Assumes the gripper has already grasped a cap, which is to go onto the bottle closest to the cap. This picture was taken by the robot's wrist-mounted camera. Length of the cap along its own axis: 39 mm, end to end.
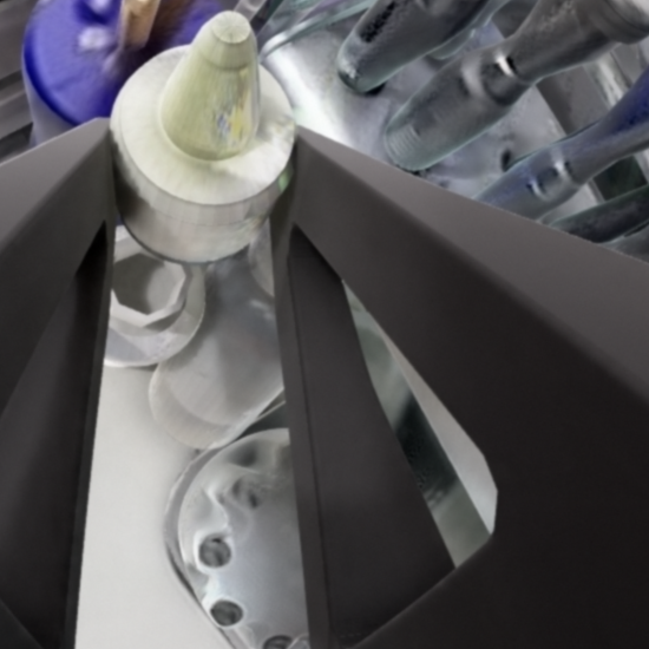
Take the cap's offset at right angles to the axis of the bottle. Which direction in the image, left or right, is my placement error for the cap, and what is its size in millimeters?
Right, 3.4 mm
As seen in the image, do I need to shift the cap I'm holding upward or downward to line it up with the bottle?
downward
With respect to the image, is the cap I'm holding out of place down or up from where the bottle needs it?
up
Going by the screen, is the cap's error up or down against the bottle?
The error is up on the screen.
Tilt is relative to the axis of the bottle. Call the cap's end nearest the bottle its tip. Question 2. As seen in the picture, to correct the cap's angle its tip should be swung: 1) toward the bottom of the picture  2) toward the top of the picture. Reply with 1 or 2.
2
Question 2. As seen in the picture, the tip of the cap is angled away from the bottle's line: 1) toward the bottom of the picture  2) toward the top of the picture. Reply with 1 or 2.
1
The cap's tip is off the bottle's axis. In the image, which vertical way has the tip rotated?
Down
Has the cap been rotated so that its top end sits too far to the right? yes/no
no
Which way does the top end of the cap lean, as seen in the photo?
Left
